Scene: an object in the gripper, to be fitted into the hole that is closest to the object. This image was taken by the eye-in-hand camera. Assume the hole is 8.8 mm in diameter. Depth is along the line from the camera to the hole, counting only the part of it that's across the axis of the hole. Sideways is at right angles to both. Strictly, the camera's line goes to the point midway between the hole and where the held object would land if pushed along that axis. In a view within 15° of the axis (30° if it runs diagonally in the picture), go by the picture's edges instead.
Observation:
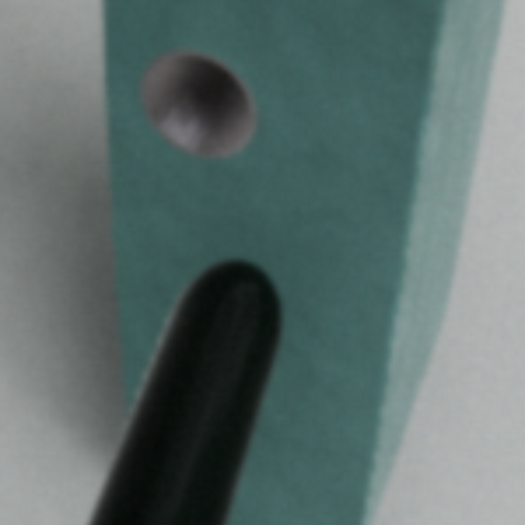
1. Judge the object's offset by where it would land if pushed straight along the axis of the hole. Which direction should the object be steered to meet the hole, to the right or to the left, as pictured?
It should be steered to the left.

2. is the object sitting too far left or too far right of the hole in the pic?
too far right

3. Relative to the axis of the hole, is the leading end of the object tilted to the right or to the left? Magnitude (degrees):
left, 7°

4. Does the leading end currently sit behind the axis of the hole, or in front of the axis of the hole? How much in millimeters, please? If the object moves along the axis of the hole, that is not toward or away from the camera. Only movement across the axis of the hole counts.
behind, 0.8 mm

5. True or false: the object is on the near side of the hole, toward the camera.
False

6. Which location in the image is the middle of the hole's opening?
[197, 105]

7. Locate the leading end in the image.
[245, 272]

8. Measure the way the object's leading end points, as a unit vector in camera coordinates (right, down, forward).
[0.13, -0.60, 0.79]

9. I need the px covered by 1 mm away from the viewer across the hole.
10.0

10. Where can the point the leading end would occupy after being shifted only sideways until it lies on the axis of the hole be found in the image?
[134, 190]

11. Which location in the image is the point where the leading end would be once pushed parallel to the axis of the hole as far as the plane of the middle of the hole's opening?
[297, 180]

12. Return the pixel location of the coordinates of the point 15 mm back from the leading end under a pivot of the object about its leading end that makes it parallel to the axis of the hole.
[160, 425]

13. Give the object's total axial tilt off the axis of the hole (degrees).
7°
